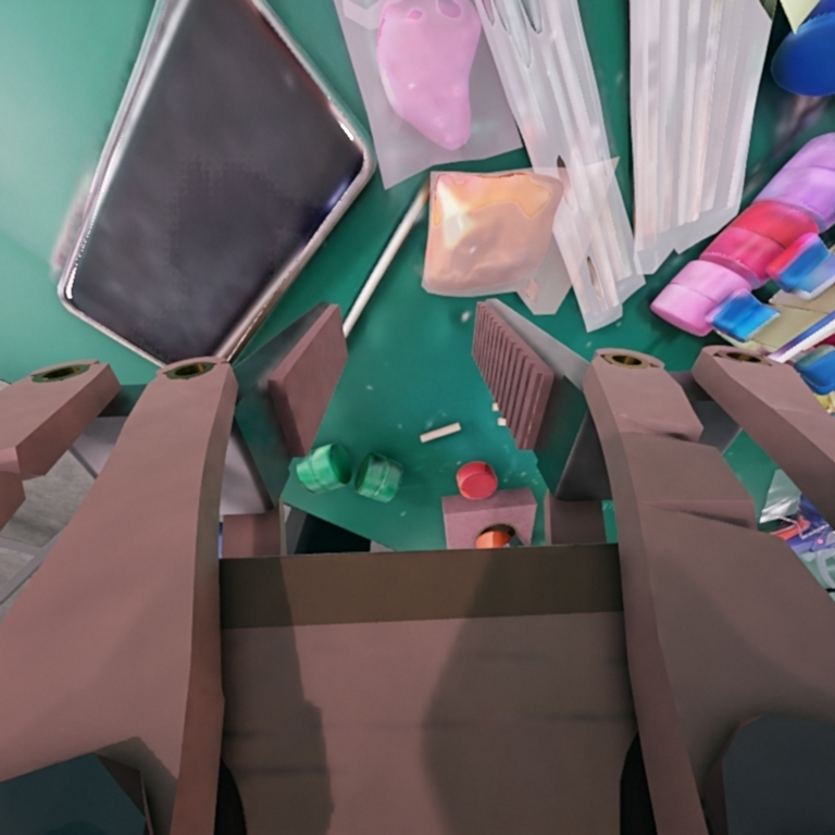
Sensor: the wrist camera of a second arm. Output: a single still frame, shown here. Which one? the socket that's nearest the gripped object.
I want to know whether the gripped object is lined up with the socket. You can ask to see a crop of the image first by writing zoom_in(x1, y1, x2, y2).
zoom_in(440, 470, 550, 580)
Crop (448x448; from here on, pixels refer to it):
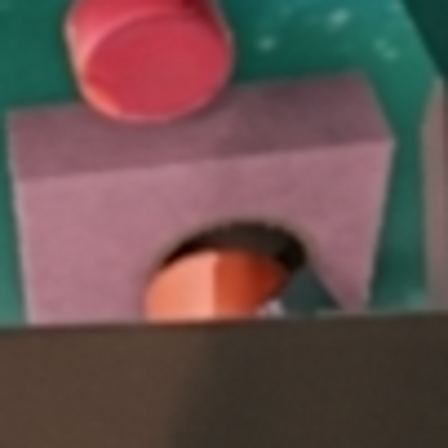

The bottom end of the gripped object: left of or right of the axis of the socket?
Left

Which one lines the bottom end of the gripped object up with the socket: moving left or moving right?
Right

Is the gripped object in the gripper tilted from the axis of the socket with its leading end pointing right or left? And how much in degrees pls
Right, 2°

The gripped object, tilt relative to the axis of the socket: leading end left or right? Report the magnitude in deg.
Right, 2°

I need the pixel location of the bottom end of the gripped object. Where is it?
(217, 289)

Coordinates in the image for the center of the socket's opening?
(233, 268)

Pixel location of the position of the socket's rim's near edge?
(221, 225)

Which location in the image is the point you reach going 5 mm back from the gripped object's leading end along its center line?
(222, 310)

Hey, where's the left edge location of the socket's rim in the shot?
(159, 284)

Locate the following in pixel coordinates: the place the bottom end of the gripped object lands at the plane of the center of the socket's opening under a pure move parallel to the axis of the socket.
(214, 277)

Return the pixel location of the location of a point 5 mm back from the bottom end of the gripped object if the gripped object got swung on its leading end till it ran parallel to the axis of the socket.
(223, 309)

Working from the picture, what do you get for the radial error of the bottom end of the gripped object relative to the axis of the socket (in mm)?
4.9 mm
